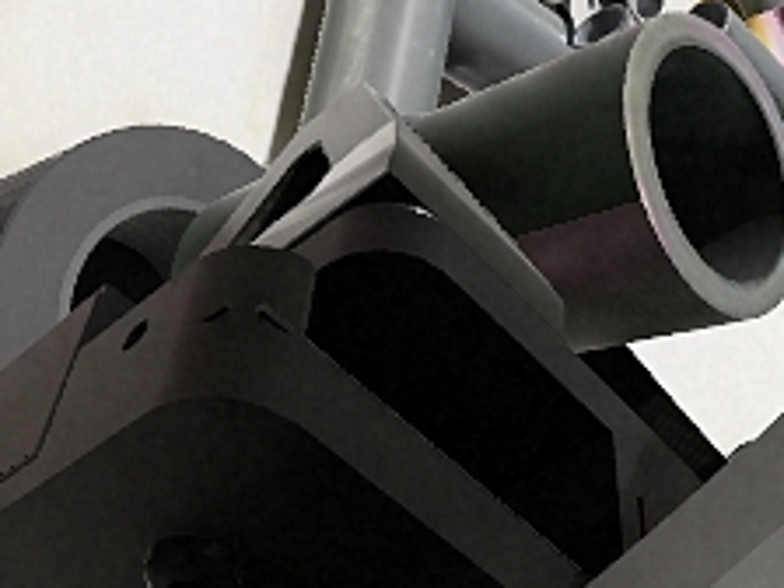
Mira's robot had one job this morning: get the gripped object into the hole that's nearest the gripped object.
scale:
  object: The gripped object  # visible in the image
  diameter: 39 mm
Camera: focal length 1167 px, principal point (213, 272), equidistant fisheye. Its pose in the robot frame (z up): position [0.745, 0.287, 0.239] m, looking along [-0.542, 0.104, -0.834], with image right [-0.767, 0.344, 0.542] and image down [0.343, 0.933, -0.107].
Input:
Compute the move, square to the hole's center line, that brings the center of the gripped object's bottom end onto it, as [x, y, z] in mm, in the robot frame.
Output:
[3.2, 1.2, 0.0]
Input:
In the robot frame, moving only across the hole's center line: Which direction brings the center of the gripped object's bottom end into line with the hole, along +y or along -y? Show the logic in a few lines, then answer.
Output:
Move toward the bottom of the picture ≈ 2.0 mm, along [0.25, 0.97, 0.00]
Move to the far side ≈ -2.8 mm, along [-0.97, 0.25, 0.00]
y: 2.0 × 0.97 + -2.8 × 0.25 = 1.2 mm
Final answer: +y
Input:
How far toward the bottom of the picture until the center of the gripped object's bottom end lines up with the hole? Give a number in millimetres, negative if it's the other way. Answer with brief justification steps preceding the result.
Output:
Leading end at (270, 301), hole at (178, 325)
Gap along the axis ≈ 25.5 mm
Pushed straight in, it lands at (189, 313)
Its miss has a component of 10.9 px toward the top of the picture
Scale that way ≈ 5.45 px/mm
Offset = 10.9 / 5.45 = 2.0 mm
Final answer: 2.0
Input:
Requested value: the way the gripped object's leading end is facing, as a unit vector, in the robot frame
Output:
[0.02, 0.08, -1.00]
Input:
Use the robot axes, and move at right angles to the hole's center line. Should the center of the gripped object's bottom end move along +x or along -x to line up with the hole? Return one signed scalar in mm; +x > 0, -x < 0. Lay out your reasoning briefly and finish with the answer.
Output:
Move toward the bottom of the picture ≈ 2.0 mm, along [0.25, 0.97, 0.00]
Move to the far side ≈ -2.8 mm, along [-0.97, 0.25, 0.00]
x: 2.0 × 0.25 + -2.8 × -0.97 = 3.2 mm
Final answer: 3.2
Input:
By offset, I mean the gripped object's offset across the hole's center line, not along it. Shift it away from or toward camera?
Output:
Toward
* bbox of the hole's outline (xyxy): [69, 207, 275, 444]
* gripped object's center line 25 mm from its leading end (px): (365, 272)
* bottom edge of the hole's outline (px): (195, 445)
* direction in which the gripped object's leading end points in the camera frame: [-0.53, 0.19, 0.83]
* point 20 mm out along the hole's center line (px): (239, 317)
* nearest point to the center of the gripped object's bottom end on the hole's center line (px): (258, 315)
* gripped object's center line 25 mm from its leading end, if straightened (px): (367, 286)
